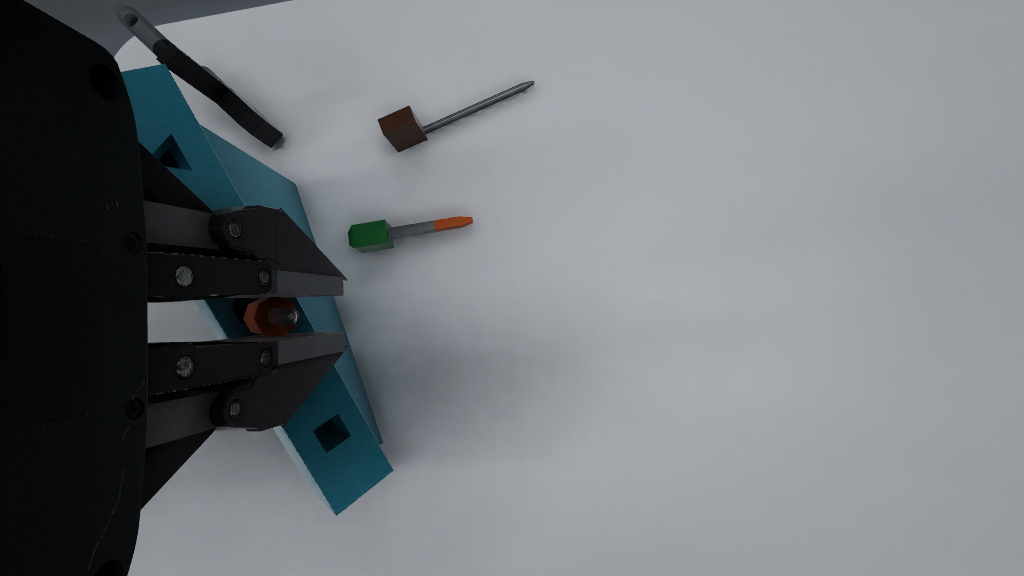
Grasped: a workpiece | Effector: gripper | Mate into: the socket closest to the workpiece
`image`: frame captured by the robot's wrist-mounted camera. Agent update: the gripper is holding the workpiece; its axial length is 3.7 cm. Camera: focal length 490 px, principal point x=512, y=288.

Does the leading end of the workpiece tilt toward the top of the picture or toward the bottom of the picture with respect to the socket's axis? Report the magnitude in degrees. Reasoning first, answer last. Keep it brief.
Leading end at x=264, y=316
30 mm back along its center line: x=286, y=316
If it were straight, that would be at x=285, y=316
The difference has a component of 0.0 px toward the bottom of the picture
At about 3.48 px/mm, that's 0.0 / 3.48 = 0.0 mm
Its rear end leans asin(0.0 / 30) = 0° that way
Answer: 0°
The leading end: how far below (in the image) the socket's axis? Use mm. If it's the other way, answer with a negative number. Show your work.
Leading end at x=264, y=316, socket at x=257, y=305
Gap along the axis ≈ 1.2 mm
Pushed straight in, it lands at x=263, y=316
Its miss has a component of 11.3 px toward the bottom of the picture
Scale that way ≈ 2.97 px/mm
Offset = 11.3 / 2.97 = 3.8 mm
Answer: 3.8
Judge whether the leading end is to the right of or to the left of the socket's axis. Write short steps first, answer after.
Leading end at x=264, y=316, socket at x=257, y=305
Gap along the axis ≈ 1.2 mm
Pushed straight in, it lands at x=263, y=316
Its miss has a component of 6.9 px to the right
Scale that way ≈ 3.28 px/mm
Offset = 6.9 / 3.28 = 2.1 mm
Answer: right
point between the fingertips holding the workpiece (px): x=303, y=315
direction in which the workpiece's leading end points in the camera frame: [-0.61, 0.05, 0.79]
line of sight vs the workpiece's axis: 11°
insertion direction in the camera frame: [-0.60, 0.05, 0.80]
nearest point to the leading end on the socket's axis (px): x=258, y=305
